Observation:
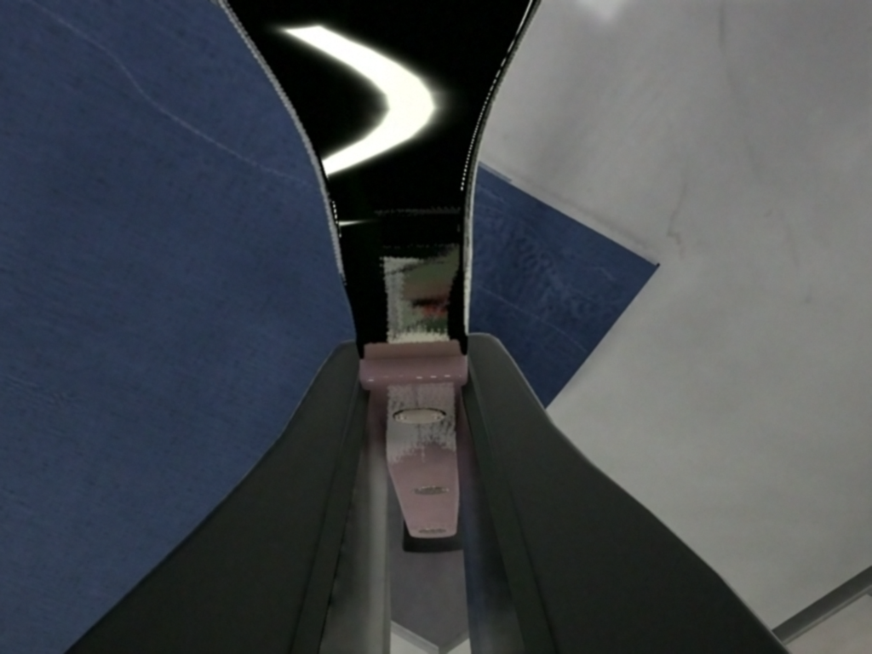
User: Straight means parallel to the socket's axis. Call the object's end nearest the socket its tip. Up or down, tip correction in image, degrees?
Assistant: Down 5.9°

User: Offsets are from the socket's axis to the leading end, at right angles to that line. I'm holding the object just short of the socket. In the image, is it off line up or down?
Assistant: up

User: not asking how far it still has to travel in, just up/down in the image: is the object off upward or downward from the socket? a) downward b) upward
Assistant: b
